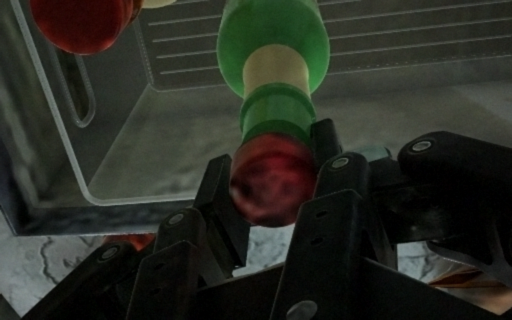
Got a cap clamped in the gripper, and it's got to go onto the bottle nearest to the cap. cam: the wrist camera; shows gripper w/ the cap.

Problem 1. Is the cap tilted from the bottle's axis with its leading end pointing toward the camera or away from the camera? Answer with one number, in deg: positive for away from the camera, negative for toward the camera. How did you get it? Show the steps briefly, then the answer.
If it were straight, the cap would be seen about 33° from end-on
It's seen about 31° from end-on
Its tail end leans 33 - 31 = 2° toward the camera, so its leading end points away from the camera
Answer: 2

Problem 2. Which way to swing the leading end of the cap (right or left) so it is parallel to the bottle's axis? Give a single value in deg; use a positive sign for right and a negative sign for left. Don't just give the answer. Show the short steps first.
Leading end at [272, 169]
10 mm back along its center line: [274, 187]
If it were straight, that would be at [271, 189]
The difference has a component of 2.9 px right
At about 3.67 px/mm, that's 2.9 / 3.67 = 0.8 mm
Its tail end leans asin(0.8 / 10) = 5° that way, so its leading end points left
Answer: 5

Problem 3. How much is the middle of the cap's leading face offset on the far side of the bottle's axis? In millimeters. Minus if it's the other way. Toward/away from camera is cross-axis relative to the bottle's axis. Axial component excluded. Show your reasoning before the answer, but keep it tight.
Leading end at [272, 169], bottle at [276, 151]
Gap along the axis ≈ 7.2 mm
Pushed straight on, it lands at [273, 156]
Its miss has a component of 5.1 px away from the camera
Scale that way ≈ 2.86 px/mm
Offset = 5.1 / 2.86 = 1.8 mm
Answer: 1.8
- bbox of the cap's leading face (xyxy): [230, 131, 315, 204]
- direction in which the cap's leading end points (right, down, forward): [-0.02, -0.49, 0.87]
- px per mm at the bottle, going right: 3.4
